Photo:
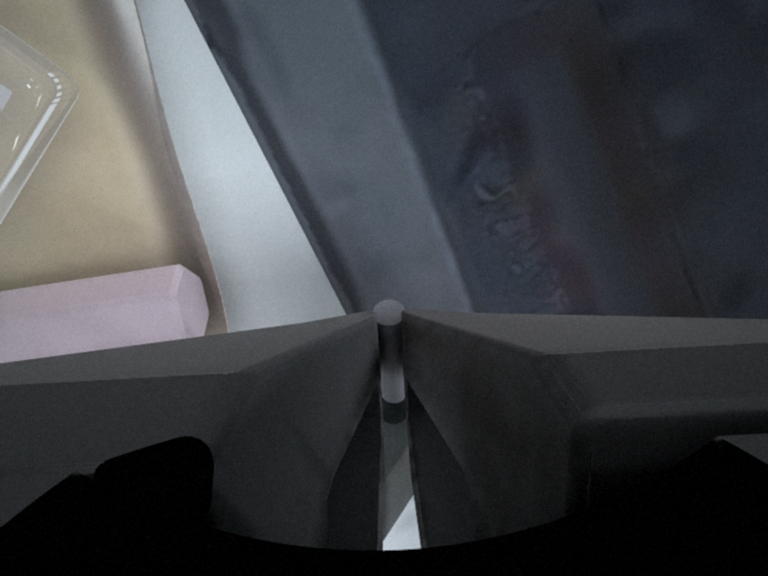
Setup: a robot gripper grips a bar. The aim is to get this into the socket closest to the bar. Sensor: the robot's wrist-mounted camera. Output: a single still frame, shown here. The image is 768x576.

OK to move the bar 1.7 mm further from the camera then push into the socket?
No. That move goes the wrong way. Move the bar 1.7 mm nearer to the camera. Then guide it straight in.

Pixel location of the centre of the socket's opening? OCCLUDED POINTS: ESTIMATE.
x=393, y=410

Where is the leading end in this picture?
x=394, y=391

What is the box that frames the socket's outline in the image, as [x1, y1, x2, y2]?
[379, 397, 408, 424]

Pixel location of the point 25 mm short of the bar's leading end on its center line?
x=388, y=317

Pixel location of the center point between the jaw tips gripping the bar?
x=390, y=347

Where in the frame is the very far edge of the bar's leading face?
x=392, y=379

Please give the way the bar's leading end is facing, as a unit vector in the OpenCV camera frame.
[0.05, 0.61, 0.79]

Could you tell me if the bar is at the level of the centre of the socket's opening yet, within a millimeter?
no

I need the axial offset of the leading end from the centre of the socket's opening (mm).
4.8 mm

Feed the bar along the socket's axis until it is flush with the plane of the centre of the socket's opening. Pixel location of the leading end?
x=395, y=402

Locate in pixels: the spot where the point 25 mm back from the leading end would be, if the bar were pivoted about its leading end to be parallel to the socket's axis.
x=387, y=319
